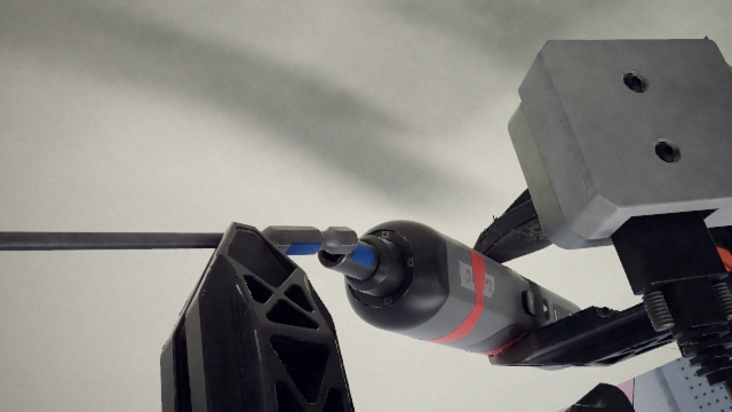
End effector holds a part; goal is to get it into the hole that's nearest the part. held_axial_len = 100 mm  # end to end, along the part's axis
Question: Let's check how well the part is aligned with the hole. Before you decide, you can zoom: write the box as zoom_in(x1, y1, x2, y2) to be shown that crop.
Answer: zoom_in(280, 140, 460, 320)
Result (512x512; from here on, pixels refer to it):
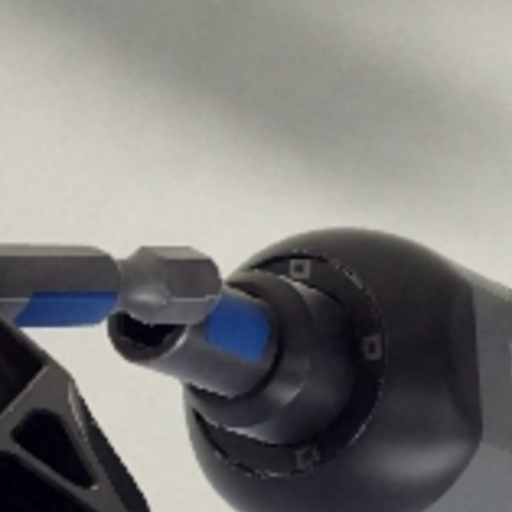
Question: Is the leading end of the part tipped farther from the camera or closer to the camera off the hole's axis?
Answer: closer
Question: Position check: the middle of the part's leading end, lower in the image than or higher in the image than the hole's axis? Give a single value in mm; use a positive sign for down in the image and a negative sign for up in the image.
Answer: -4.2
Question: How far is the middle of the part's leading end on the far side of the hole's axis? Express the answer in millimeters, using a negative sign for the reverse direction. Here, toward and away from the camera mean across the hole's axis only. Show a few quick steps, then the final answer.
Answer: Leading end at (202, 284), hole at (147, 311)
Gap along the axis ≈ 3.7 mm
Pushed straight in, it lands at (224, 294)
Its miss has a component of 64.4 px closer to the camera
Scale that way ≈ 8.48 px/mm
Offset = 64.4 / 8.48 = 7.6 mm
Answer: -7.6
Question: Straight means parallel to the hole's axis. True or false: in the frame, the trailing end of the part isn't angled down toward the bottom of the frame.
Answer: False
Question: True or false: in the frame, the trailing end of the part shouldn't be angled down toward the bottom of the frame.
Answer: True
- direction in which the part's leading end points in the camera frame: [0.73, 0.03, 0.68]
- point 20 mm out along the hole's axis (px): (14, 260)
